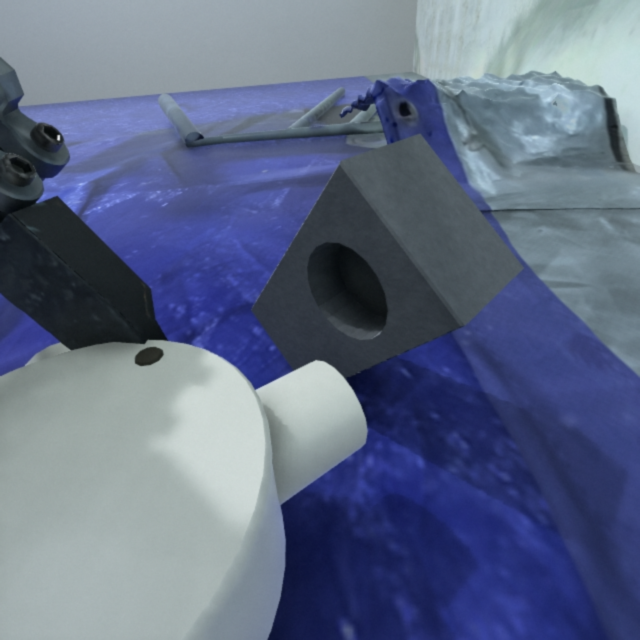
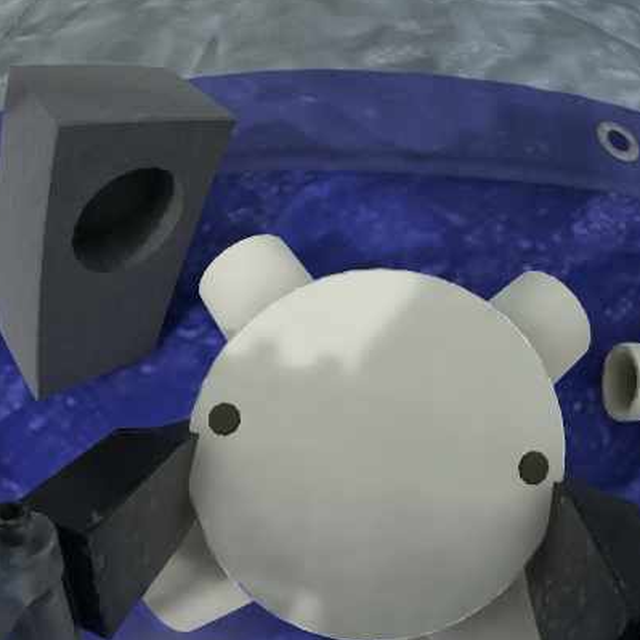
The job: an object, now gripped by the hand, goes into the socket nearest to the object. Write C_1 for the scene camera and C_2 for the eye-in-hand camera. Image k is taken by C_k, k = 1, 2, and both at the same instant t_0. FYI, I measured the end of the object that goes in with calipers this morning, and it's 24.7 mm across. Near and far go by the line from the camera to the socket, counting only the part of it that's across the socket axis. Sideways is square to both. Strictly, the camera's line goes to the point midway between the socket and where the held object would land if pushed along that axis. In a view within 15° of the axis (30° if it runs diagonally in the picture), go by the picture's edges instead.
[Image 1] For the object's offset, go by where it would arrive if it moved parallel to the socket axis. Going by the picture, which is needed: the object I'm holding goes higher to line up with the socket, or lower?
higher

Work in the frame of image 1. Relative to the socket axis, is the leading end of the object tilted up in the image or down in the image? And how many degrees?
Down, 9°

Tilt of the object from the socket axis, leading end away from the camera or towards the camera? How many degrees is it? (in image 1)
Towards, 3°

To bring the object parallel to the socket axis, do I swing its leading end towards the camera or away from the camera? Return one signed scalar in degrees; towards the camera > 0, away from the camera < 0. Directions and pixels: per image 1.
-3
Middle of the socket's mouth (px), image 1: (343, 293)
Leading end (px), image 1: (336, 402)
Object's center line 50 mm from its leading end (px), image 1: (132, 523)
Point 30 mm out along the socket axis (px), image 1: (257, 348)
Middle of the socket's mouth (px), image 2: (130, 223)
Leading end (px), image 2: (242, 270)
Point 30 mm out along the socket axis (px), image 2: (207, 312)
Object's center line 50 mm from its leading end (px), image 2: (361, 440)
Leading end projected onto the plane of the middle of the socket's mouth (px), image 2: (198, 224)
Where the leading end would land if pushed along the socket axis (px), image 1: (381, 363)

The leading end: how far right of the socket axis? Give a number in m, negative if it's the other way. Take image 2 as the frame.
0.012

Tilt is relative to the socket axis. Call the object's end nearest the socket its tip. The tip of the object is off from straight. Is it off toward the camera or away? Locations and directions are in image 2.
away
